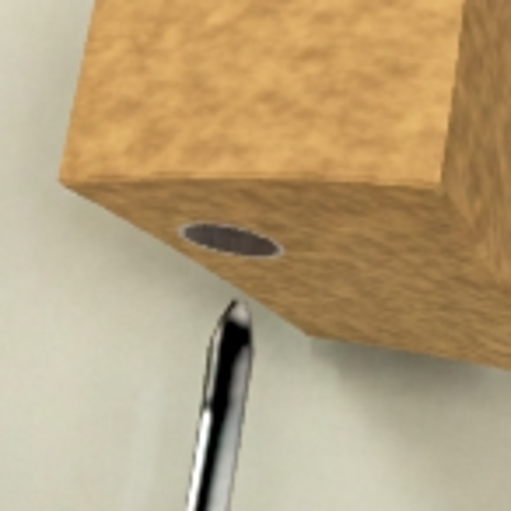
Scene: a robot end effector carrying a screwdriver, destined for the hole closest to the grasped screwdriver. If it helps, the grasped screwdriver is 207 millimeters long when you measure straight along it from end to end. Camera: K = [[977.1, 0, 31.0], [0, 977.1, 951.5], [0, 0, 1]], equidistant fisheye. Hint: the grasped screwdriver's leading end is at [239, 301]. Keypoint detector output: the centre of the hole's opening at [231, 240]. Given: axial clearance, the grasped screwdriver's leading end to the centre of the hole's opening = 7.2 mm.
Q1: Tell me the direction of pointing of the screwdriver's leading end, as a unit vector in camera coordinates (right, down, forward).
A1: [0.17, -0.93, -0.33]

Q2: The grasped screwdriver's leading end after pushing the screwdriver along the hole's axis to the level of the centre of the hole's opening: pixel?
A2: [250, 244]

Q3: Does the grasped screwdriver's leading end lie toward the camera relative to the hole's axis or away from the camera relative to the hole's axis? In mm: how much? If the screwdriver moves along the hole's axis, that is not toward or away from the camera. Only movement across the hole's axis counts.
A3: Toward, 0.3 mm

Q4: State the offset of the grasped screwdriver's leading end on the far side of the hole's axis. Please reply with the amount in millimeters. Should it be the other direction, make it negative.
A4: -0.3

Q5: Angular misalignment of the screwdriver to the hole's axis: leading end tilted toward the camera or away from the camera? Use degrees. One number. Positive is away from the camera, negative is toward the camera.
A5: 7

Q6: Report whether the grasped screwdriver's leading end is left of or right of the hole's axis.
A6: Right

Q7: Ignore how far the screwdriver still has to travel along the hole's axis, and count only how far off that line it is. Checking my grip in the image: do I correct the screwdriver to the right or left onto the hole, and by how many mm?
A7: Left, 2.1 mm
